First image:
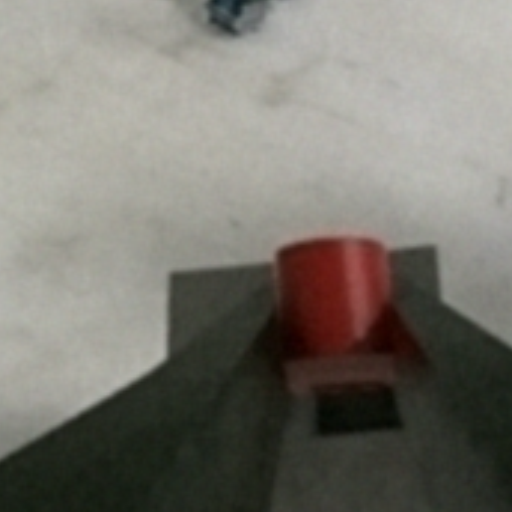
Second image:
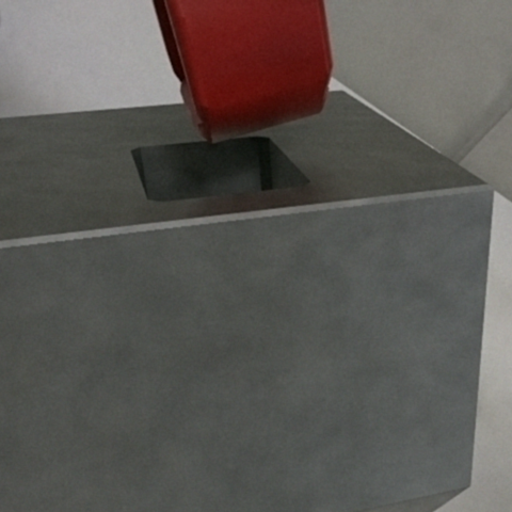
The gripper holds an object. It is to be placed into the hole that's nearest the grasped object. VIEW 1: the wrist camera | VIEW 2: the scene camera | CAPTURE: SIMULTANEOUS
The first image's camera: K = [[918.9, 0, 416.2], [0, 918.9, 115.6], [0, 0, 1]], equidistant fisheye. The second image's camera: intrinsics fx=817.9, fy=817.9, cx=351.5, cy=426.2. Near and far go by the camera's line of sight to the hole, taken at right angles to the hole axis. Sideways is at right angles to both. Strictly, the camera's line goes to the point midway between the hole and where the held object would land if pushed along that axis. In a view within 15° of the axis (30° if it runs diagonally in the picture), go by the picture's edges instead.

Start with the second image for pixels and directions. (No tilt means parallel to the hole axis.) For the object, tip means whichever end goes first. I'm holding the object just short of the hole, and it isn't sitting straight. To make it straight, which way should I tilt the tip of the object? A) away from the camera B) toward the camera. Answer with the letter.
B
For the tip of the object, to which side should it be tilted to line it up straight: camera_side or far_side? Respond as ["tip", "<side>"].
["tip", "camera_side"]
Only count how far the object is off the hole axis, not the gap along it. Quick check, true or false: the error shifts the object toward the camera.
False
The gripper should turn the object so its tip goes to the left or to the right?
So the tip goes to the left.
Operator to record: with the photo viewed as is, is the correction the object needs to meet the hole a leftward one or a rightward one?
Leftward
